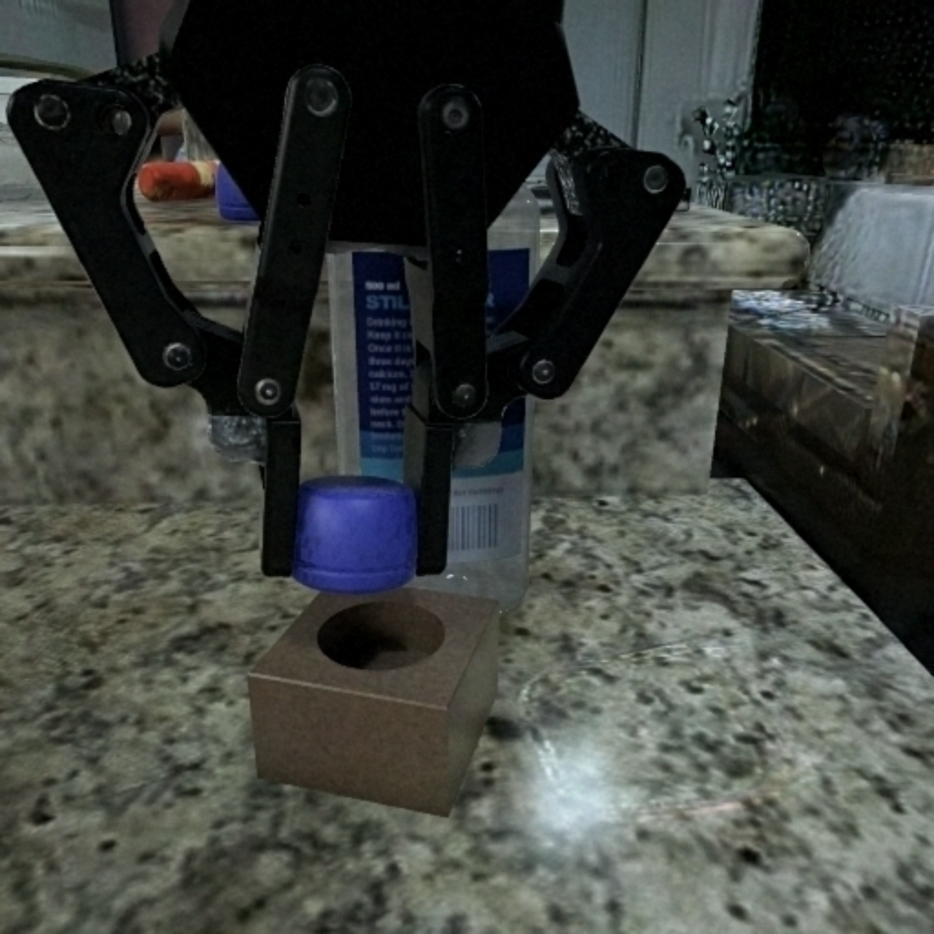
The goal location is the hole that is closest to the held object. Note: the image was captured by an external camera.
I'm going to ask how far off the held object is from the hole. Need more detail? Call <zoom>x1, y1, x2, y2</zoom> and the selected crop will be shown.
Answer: <zoom>250, 500, 540, 790</zoom>
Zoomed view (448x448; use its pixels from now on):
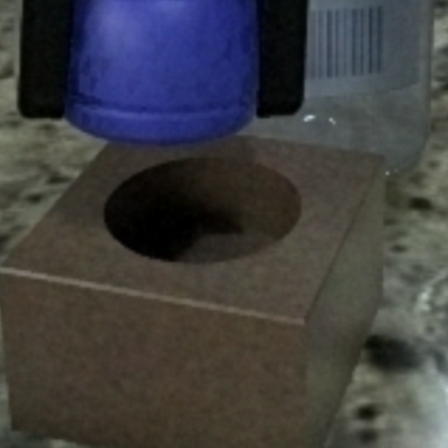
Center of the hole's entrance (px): (203, 206)
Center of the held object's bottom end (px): (158, 119)
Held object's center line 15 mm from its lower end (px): (162, 25)
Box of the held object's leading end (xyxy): [60, 90, 253, 152]
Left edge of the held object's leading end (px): (61, 116)
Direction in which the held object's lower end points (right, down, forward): [-0.07, 0.98, 0.19]
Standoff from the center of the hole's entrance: 18 mm
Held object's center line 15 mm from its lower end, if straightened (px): (154, 31)
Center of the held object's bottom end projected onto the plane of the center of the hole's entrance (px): (163, 220)
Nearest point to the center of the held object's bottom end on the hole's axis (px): (200, 106)
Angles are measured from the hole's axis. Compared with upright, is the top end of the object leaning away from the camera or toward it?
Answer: away
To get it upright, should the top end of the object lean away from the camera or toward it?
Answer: toward
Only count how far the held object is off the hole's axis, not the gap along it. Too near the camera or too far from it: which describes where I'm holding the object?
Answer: Too near the camera.
